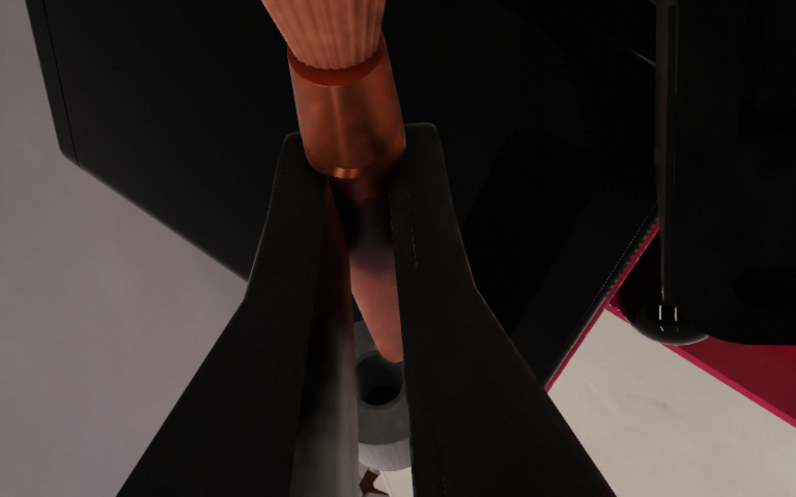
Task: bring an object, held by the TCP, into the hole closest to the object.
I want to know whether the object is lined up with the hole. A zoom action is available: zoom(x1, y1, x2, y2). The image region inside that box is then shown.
zoom(290, 230, 500, 440)
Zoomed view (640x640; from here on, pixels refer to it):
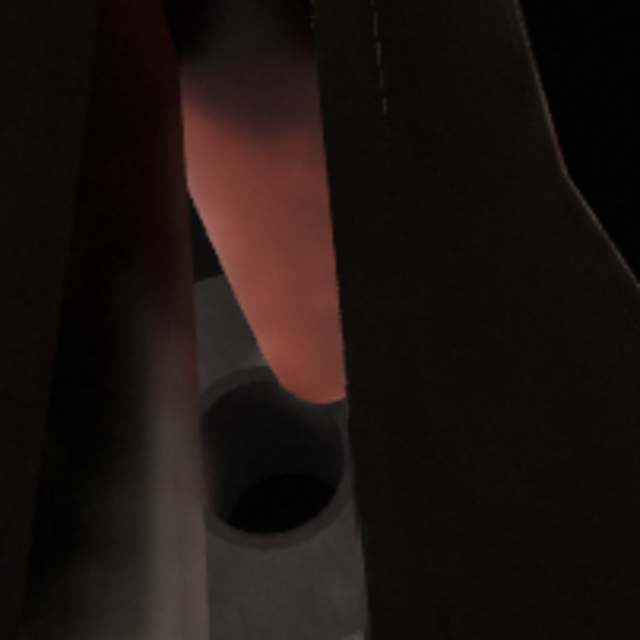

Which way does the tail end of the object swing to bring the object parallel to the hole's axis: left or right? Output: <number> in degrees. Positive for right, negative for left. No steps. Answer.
1

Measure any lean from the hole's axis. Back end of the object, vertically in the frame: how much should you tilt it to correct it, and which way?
5°, down

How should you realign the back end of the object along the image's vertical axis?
Tilt it down

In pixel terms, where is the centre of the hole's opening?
(266, 456)

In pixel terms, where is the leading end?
(323, 361)

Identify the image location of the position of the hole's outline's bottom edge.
(266, 534)

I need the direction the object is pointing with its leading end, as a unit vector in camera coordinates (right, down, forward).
[0.06, 0.42, 0.90]

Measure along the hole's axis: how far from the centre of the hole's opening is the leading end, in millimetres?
Unclear from nearly end-on: about 20 to 40 mm. A side view would settle it.

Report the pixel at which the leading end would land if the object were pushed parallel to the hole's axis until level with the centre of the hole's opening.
(337, 448)
